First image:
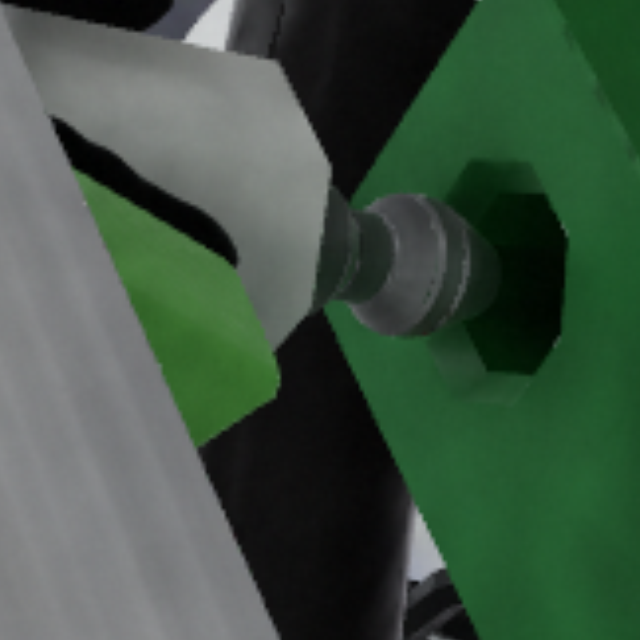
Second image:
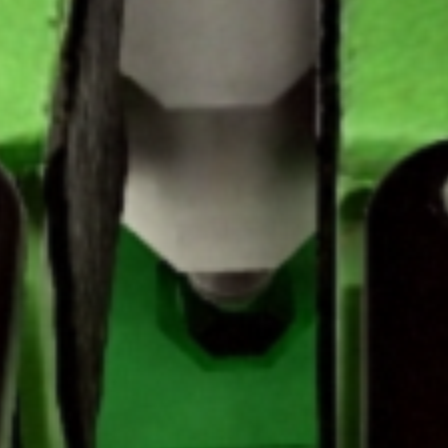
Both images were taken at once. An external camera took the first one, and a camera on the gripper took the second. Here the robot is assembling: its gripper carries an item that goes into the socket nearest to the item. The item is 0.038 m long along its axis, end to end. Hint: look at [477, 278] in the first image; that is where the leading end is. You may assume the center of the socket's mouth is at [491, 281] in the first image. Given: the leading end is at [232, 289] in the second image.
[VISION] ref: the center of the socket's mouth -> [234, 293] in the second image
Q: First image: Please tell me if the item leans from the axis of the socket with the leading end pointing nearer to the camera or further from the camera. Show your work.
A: If it were straight, the item would be seen about 54° from end-on
It's seen about 47° from end-on
Its tail end leans 54 - 47 = 7° nearer to the camera, so its leading end points further from the camera
Final answer: further
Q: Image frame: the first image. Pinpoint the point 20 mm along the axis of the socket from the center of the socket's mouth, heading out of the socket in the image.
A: [147, 262]
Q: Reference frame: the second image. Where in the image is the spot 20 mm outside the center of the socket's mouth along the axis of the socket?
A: [219, 196]
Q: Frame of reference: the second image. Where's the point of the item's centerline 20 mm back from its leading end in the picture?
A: [224, 150]
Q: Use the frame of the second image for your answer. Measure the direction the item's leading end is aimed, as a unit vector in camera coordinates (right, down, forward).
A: [0.04, 0.67, 0.74]
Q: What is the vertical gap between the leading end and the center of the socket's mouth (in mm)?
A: 0.8 mm
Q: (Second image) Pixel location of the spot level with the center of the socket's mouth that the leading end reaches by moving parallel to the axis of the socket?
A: [232, 292]
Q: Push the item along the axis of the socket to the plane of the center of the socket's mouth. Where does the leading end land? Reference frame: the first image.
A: [490, 279]
